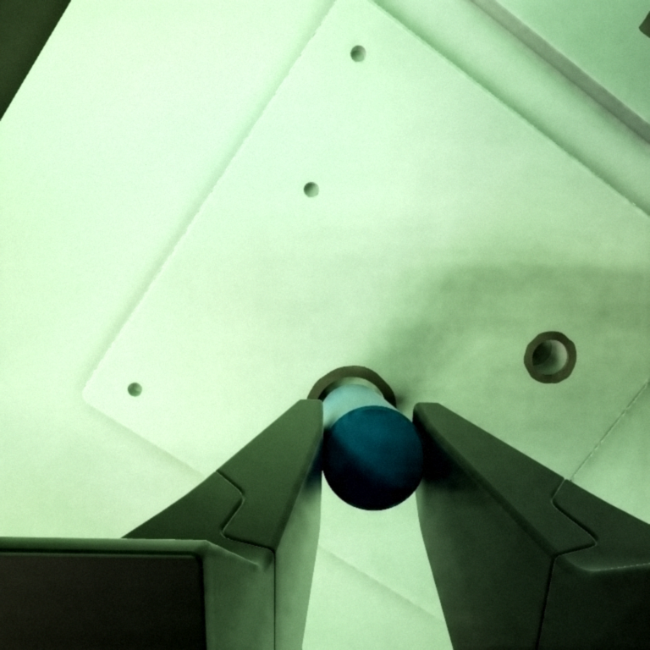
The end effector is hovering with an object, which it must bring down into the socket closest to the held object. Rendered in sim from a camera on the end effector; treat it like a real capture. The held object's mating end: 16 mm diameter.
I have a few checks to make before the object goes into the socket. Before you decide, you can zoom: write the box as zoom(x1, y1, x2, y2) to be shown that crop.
zoom(250, 340, 560, 650)
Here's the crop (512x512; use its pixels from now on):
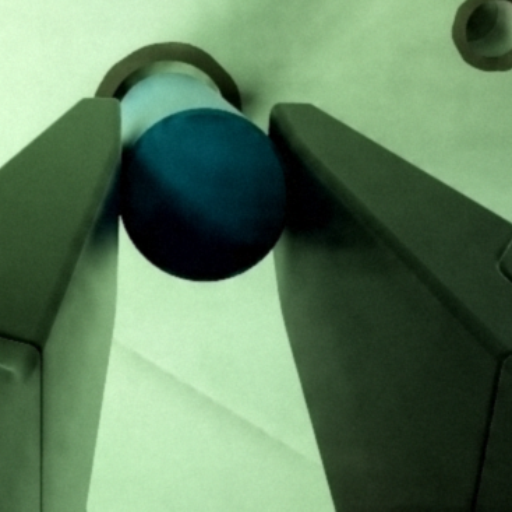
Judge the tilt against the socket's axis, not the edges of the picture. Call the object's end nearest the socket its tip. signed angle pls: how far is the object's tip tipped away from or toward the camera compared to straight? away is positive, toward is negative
+12.6°
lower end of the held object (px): (171, 129)
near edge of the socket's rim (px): (151, 62)
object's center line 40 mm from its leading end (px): (195, 176)
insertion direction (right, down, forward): [-0.05, -0.19, 0.98]
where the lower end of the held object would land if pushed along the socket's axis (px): (168, 119)
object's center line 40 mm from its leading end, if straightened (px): (206, 261)
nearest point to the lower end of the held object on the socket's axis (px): (169, 127)
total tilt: 12.7°
